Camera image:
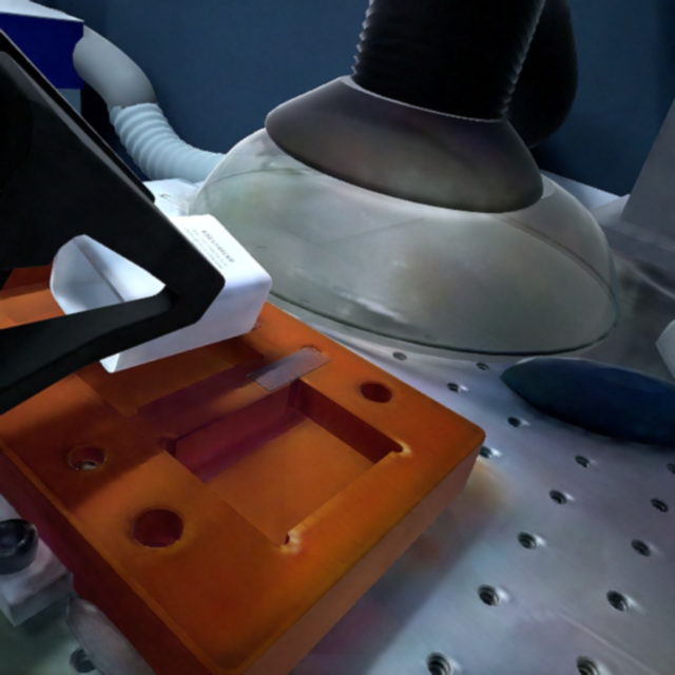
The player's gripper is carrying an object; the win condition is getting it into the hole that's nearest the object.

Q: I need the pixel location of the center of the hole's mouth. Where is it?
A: [158, 350]
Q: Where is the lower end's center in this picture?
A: [156, 314]
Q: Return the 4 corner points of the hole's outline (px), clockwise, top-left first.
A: [38, 343], [182, 301], [266, 356], [126, 418]
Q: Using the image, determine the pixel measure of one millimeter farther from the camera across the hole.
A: 2.0
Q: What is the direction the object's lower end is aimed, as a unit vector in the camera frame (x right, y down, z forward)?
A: [-0.40, 0.71, 0.58]
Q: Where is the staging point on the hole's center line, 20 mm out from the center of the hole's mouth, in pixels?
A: [162, 286]
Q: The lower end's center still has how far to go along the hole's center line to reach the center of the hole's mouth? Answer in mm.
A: 6.2 mm
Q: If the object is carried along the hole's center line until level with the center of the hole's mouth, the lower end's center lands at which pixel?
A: [155, 333]
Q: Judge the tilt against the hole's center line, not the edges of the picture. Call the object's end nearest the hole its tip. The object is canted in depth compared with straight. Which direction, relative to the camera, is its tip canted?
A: Away from the camera
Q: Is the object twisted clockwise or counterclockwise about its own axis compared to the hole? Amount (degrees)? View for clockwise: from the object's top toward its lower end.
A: Clockwise, 3.9°
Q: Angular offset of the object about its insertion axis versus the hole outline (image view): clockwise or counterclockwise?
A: clockwise
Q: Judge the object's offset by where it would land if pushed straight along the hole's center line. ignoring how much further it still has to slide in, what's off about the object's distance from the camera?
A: it's too far
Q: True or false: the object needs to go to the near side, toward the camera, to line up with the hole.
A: True
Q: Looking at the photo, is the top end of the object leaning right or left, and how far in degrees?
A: Right, 10.0°
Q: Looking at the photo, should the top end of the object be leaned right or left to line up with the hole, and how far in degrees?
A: Left, 10.0°
